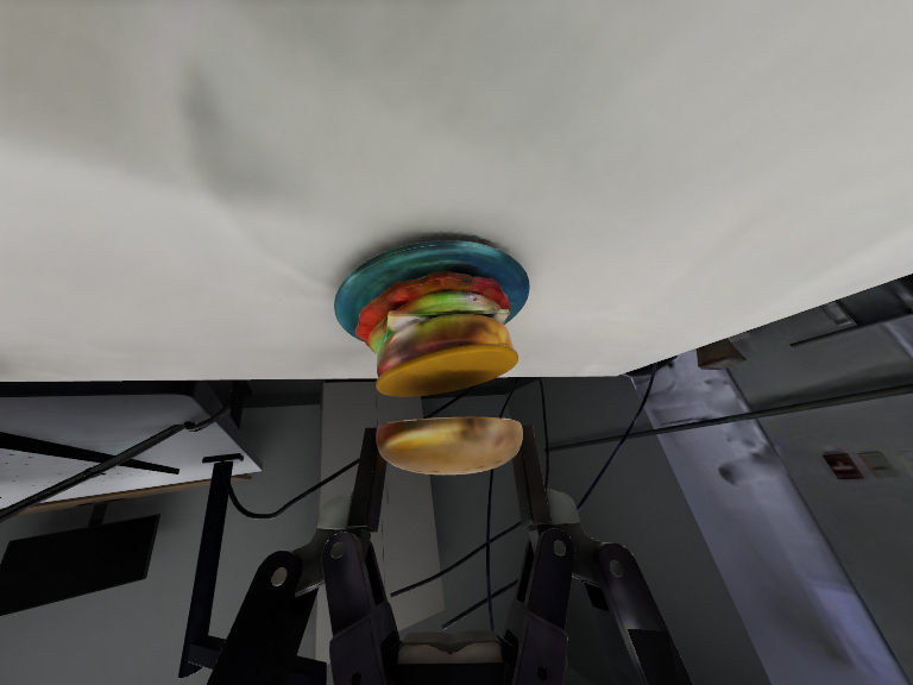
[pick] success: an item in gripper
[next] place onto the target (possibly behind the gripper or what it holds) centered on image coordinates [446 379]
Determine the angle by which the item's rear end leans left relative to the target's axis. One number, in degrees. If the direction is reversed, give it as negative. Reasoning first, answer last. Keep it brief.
Leading end at (450, 424)
20 mm back along its center line: (450, 470)
If it were straight, that would be at (456, 469)
The difference has a component of 6.0 px left
At about 2.2 px/mm, that's 6.0 / 2.2 = 2.7 mm
Its rear end leans asin(2.7 / 20) = 8° that way, so its leading end points right
=> +8
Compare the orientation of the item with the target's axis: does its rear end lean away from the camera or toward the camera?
Away
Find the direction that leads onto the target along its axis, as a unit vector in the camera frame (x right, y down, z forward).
[-0.16, -0.91, 0.39]
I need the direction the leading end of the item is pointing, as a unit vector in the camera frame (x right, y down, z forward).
[-0.03, -0.93, 0.37]
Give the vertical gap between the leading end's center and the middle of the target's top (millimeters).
20.6 mm
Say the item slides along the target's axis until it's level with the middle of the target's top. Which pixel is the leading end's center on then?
(444, 383)
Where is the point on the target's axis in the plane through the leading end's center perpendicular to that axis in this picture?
(453, 422)
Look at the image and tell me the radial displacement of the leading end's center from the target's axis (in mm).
7.2 mm
